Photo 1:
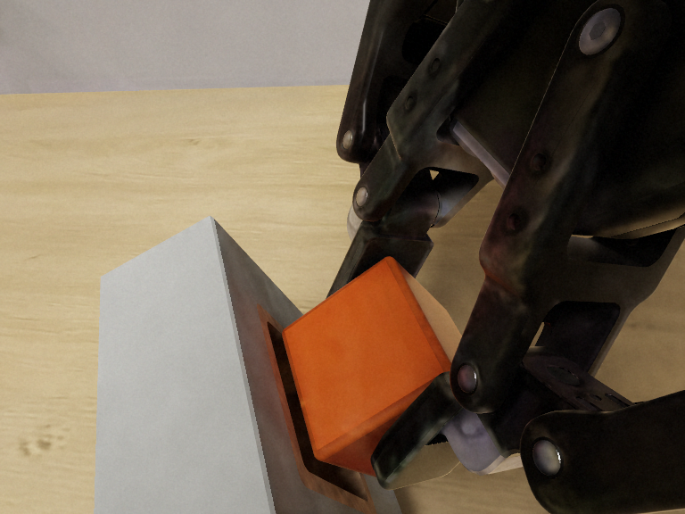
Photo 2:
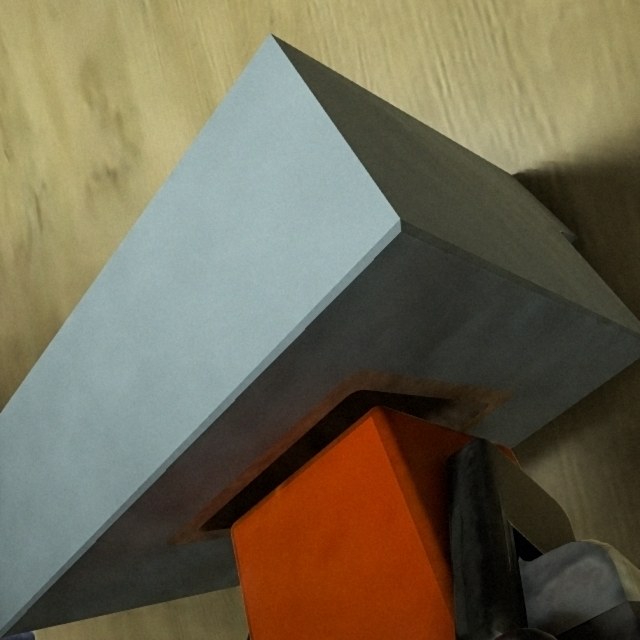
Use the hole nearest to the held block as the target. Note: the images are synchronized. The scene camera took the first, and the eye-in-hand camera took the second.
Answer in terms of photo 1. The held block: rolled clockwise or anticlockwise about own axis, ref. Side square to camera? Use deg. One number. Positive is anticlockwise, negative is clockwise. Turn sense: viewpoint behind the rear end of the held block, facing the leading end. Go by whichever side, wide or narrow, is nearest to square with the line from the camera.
-28.7
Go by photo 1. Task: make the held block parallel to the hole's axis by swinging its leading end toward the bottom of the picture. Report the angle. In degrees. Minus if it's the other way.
-4.6
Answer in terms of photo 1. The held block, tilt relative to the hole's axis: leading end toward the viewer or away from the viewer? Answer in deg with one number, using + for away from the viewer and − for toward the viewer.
9.9
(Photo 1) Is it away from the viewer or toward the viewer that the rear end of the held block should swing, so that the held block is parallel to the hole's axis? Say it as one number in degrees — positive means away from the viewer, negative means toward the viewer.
9.9
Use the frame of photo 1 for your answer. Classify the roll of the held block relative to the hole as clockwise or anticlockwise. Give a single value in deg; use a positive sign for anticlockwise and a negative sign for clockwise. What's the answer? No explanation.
-1.2
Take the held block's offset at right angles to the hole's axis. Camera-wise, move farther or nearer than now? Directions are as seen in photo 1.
Nearer
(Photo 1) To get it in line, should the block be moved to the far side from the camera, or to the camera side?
To the camera side, 3.1 mm.
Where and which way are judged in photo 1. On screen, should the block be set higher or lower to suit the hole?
higher
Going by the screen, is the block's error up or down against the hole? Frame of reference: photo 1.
The error is down on the screen.
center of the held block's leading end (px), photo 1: (334, 408)
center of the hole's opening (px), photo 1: (318, 412)
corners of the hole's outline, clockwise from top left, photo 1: (265, 318), (326, 375), (369, 503), (305, 469)
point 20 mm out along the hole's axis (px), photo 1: (381, 380)
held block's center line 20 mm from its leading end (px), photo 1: (391, 372)
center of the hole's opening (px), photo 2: (351, 464)
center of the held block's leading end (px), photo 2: (373, 482)
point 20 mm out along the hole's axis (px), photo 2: (402, 568)
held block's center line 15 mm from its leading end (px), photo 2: (402, 560)
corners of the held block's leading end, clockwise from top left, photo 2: (225, 523), (376, 397), (511, 443), (371, 540)
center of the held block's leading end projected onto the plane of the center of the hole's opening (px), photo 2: (364, 462)
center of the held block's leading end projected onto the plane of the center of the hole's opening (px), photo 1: (322, 414)
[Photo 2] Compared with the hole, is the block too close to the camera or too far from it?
Too far
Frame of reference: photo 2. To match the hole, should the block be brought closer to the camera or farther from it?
Closer
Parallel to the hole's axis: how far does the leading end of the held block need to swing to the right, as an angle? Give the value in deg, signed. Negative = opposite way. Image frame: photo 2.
-6.2
